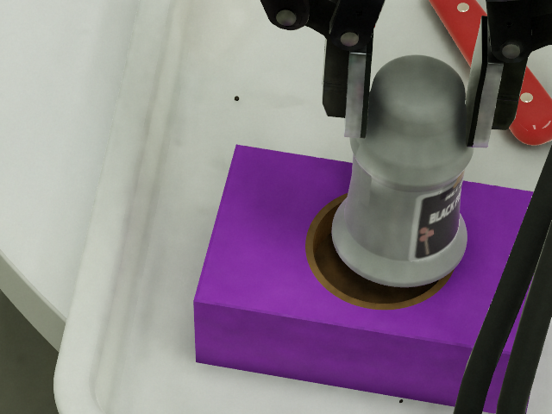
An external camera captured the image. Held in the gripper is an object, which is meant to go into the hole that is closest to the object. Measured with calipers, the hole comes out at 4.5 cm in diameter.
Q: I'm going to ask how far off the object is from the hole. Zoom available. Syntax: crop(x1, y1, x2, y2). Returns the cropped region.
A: crop(170, 0, 510, 340)
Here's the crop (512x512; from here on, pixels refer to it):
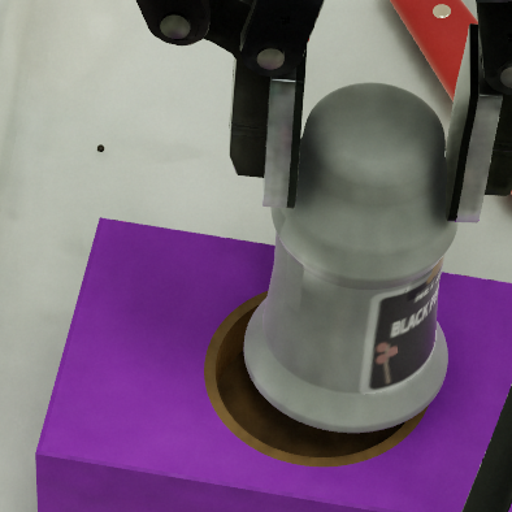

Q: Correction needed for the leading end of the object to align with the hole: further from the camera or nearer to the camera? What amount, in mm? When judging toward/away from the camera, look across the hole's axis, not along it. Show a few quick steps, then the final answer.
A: Bottom at [345, 357], hole at [318, 372]
Gap along the axis ≈ 4.9 mm
Pushed straight in, it lands at [343, 371]
Its miss has a component of 3.8 px further from the camera
Scale that way ≈ 3.69 px/mm
Offset = 3.8 / 3.69 = 1.0 mm
So: 1.0 mm nearer

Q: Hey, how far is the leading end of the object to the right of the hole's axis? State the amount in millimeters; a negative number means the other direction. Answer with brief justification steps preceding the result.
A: Bottom at [345, 357], hole at [318, 372]
Gap along the axis ≈ 4.9 mm
Pushed straight in, it lands at [343, 371]
Its miss has a component of 24.7 px to the right
Scale that way ≈ 4.61 px/mm
Offset = 24.7 / 4.61 = 5.4 mm
So: +5.4

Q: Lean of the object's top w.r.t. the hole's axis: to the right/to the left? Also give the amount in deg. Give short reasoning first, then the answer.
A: Bottom at [345, 357]
50 mm back along its center line: [366, 195]
If it were straight, that would be at [358, 210]
The difference has a component of 6.8 px to the right
At about 4.91 px/mm, that's 6.8 / 4.91 = 1.4 mm
Its top leans asin(1.4 / 50) = 2° that way, so its bottom points to the left
So: 2° right

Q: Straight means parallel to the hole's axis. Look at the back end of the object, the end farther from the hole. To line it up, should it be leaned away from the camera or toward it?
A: Toward it

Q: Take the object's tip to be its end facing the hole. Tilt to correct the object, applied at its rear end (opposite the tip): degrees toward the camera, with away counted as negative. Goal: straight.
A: 5°

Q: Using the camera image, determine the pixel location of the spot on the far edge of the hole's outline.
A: [326, 291]

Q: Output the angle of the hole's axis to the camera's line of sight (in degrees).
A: 37

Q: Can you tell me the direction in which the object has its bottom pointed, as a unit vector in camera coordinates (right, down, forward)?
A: [-0.04, 0.67, 0.74]

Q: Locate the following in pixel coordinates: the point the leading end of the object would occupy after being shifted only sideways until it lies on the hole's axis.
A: [319, 359]
